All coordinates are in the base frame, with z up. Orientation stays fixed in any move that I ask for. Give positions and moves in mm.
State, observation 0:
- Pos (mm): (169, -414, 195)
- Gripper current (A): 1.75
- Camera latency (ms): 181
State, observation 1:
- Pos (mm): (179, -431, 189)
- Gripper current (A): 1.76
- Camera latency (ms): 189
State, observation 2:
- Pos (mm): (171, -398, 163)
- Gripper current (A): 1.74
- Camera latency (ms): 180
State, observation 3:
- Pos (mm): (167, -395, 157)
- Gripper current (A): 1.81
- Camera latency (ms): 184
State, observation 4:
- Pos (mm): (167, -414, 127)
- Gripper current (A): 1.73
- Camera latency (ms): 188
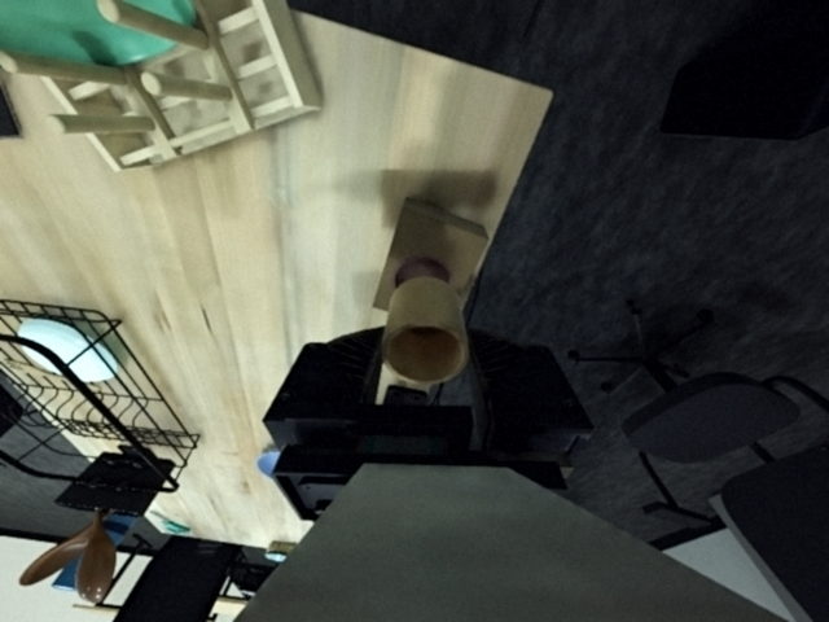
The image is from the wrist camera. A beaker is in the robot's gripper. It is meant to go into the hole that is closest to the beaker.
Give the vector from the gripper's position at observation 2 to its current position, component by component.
(-4, -16, -36)
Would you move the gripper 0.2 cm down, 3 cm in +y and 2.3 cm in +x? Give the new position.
(190, -384, 125)
